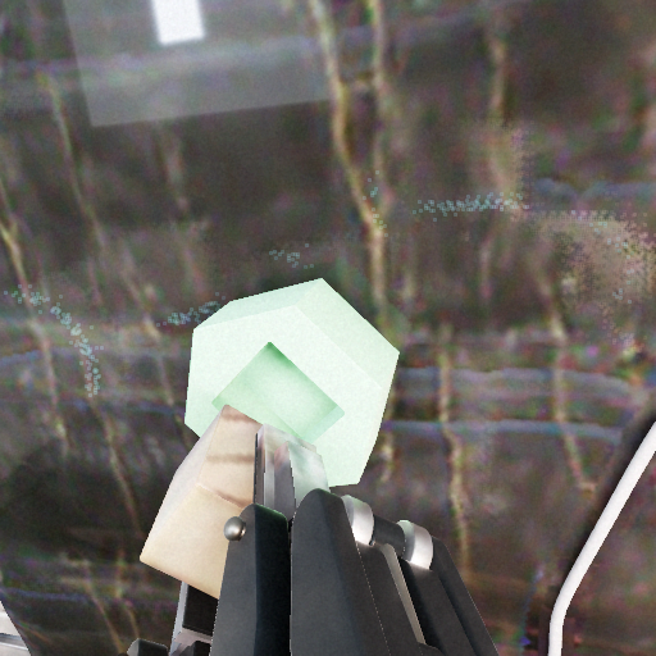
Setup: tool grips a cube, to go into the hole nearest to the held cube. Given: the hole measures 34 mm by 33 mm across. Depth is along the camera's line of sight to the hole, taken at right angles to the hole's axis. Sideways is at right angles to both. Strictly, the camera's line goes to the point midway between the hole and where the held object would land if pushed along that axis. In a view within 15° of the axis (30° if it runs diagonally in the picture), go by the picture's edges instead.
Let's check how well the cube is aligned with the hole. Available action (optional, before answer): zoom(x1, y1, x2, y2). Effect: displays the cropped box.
zoom(130, 320, 450, 640)
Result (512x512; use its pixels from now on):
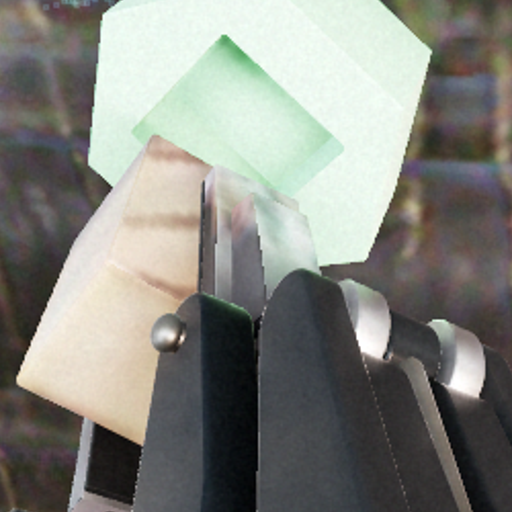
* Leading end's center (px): (182, 226)
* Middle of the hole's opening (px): (234, 140)
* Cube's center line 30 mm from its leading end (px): (148, 349)
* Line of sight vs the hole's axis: 37 degrees
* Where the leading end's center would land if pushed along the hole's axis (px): (228, 163)
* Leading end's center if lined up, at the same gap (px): (188, 201)
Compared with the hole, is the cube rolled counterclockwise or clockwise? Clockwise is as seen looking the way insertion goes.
Counterclockwise
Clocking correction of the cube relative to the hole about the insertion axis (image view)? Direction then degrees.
CW 6 deg
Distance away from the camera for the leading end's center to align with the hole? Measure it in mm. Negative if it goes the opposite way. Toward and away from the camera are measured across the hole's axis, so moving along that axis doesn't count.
-5.6
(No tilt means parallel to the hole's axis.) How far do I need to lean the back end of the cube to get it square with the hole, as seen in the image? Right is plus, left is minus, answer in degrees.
-14°
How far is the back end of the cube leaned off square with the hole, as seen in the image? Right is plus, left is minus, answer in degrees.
14°
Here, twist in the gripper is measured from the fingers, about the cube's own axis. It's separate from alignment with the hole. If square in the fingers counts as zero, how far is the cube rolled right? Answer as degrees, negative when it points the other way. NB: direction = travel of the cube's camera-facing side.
0
